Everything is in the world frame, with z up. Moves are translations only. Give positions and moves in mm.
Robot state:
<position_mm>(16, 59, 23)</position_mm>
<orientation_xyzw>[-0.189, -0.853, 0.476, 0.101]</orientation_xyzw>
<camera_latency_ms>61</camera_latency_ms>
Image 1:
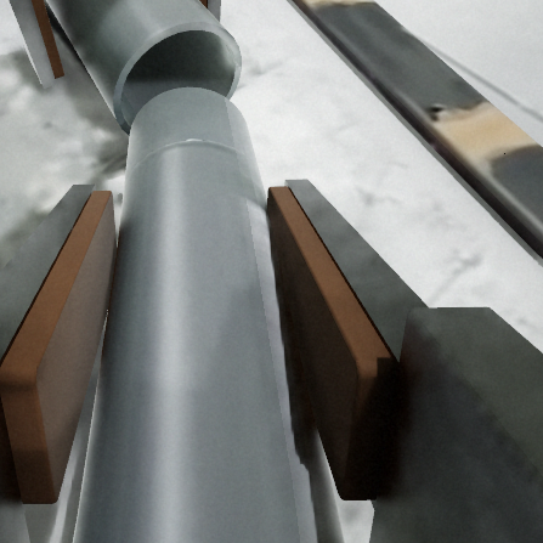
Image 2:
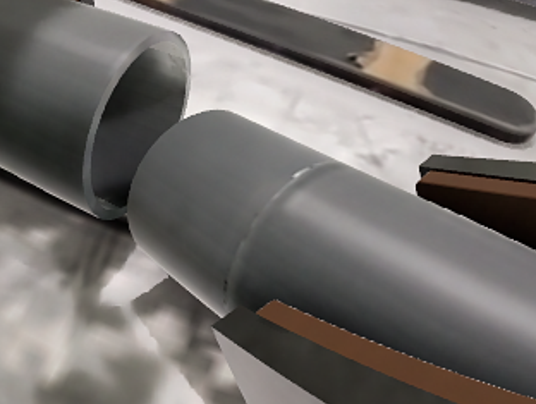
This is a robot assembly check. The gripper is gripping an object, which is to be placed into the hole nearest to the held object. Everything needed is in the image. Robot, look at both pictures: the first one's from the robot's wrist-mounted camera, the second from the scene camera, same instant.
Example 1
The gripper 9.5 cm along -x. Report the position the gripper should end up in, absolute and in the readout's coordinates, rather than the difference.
(-79, 59, 23)
